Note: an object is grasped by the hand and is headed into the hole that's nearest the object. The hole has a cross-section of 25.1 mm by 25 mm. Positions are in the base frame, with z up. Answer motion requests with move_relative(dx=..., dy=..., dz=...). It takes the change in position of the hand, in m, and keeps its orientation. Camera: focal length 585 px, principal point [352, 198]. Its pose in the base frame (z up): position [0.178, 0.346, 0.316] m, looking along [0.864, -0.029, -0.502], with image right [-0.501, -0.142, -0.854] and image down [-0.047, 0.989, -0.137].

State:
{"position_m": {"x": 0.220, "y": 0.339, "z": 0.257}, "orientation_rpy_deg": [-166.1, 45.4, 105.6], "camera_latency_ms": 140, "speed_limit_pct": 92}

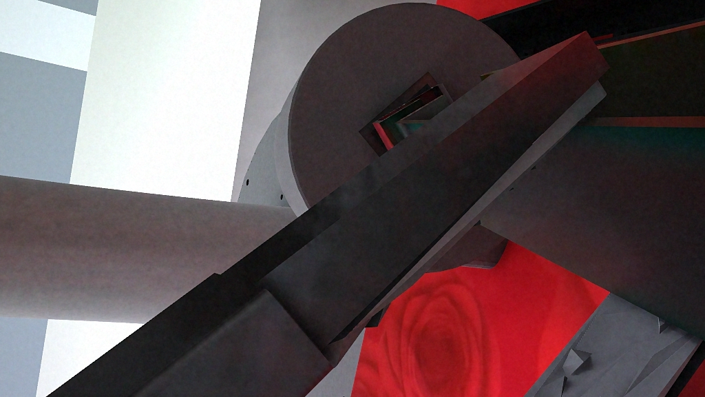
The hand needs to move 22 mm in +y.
move_relative(dx=0.000, dy=0.022, dz=0.000)
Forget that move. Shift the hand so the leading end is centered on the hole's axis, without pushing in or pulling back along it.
move_relative(dx=0.000, dy=0.000, dz=-0.002)
